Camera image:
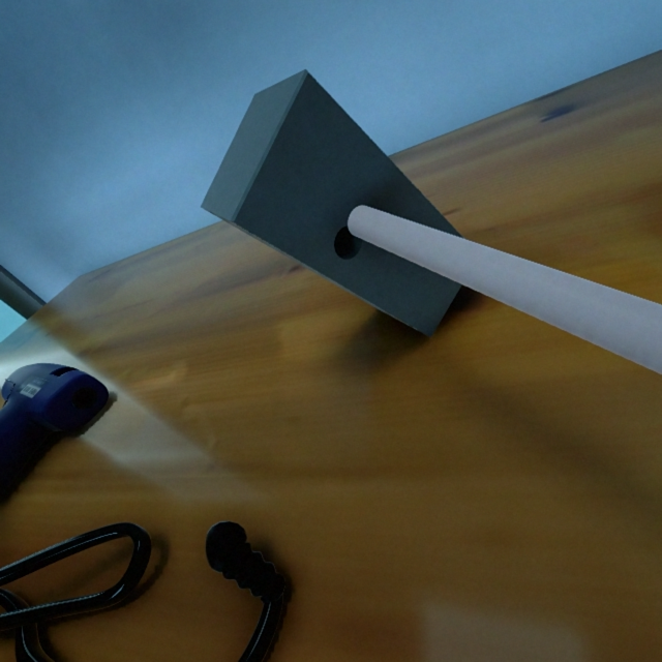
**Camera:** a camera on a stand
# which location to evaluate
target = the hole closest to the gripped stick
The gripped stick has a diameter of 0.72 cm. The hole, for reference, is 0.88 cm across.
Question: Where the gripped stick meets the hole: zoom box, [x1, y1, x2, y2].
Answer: [260, 140, 400, 280]
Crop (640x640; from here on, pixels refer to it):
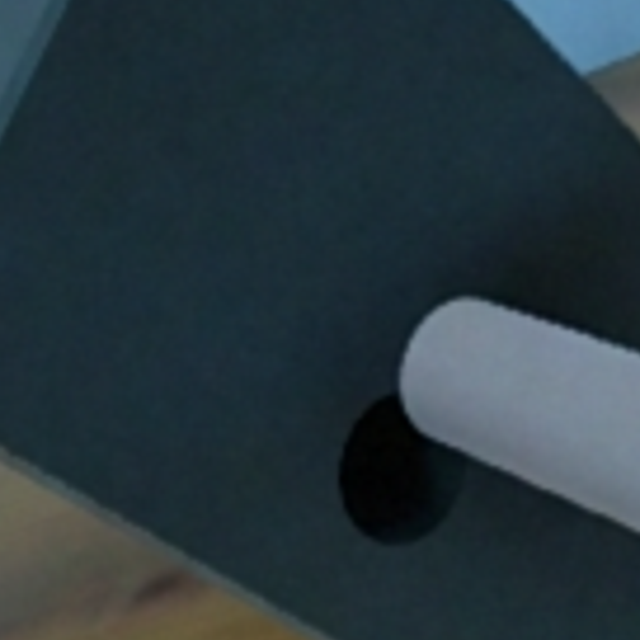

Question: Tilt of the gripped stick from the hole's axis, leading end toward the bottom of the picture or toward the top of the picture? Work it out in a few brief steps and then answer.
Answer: Leading end at (451, 368)
10 mm back along its center line: (575, 417)
If it were straight, that would be at (571, 394)
The difference has a component of 20.1 px toward the bottom of the picture
At about 21.91 px/mm, that's 20.1 / 21.91 = 0.9 mm
Its rear end leans asin(0.9 / 10) = 5° that way, so its leading end points toward the top of the picture
Final answer: Up

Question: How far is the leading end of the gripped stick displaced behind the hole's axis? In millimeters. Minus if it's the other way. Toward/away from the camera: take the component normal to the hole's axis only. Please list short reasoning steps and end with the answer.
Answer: Leading end at (451, 368), hole at (404, 468)
Gap along the axis ≈ 5.7 mm
Pushed straight in, it lands at (392, 355)
Its miss has a component of 40.7 px toward the viewer
Scale that way ≈ 14.45 px/mm
Offset = 40.7 / 14.45 = 2.8 mm
Final answer: -2.8

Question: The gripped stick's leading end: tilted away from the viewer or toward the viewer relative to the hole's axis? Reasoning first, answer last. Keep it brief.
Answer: Leading end at (451, 368)
10 mm back along its center line: (575, 417)
If it were straight, that would be at (571, 394)
The difference has a component of 11.4 px away from the viewer
At about 15.8 px/mm, that's 11.4 / 15.8 = 0.7 mm
Its rear end leans asin(0.7 / 10) = 4° that way, so its leading end points toward the viewer
Final answer: Toward

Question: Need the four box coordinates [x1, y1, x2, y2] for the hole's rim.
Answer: [339, 390, 467, 544]

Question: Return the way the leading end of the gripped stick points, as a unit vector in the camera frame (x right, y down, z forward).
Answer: [-0.54, -0.47, 0.70]
